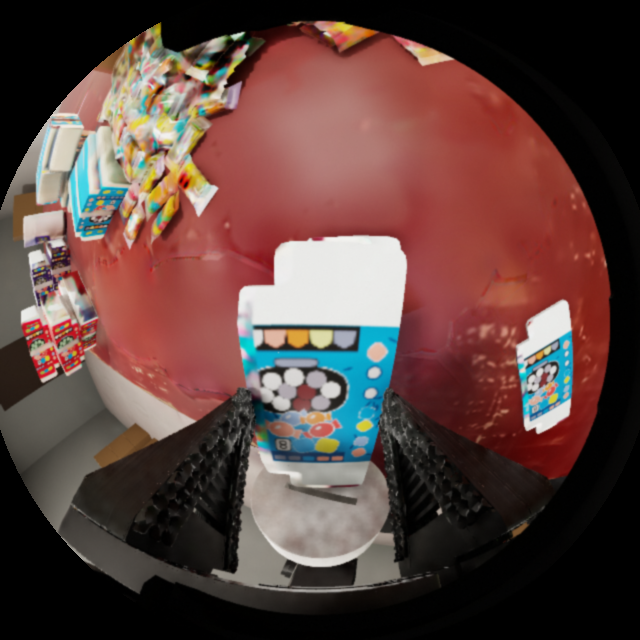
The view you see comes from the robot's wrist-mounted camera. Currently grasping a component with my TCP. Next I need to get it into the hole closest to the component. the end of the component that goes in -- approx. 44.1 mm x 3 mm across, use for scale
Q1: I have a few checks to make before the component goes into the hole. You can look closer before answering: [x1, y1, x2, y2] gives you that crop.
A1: [160, 200, 530, 570]
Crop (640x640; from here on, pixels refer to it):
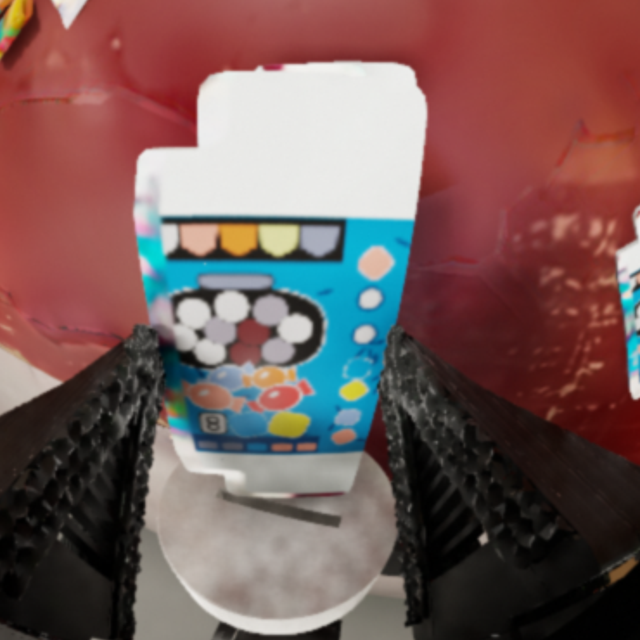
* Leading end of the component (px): (288, 494)
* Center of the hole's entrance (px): (277, 508)
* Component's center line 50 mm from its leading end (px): (297, 407)
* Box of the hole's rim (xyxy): [215, 486, 341, 528]
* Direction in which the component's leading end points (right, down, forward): [-0.03, 0.94, 0.33]
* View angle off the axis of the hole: 27°
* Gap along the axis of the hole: 2.6 mm
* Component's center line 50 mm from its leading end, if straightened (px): (289, 409)
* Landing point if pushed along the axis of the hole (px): (288, 497)
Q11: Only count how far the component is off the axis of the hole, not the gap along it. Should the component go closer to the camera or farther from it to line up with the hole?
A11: Closer
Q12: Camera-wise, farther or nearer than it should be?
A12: Farther
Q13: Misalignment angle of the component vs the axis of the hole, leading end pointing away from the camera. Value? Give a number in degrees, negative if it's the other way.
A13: -1
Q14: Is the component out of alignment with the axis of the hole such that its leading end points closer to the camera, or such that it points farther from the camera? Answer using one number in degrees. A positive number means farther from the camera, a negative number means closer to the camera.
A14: -1
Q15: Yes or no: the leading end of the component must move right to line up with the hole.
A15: No
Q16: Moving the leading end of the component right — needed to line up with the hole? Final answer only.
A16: No
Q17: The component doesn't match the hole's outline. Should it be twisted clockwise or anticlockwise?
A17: clockwise
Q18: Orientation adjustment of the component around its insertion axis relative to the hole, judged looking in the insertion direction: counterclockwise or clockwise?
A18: clockwise
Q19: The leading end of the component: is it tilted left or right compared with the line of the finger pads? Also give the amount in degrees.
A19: 0°
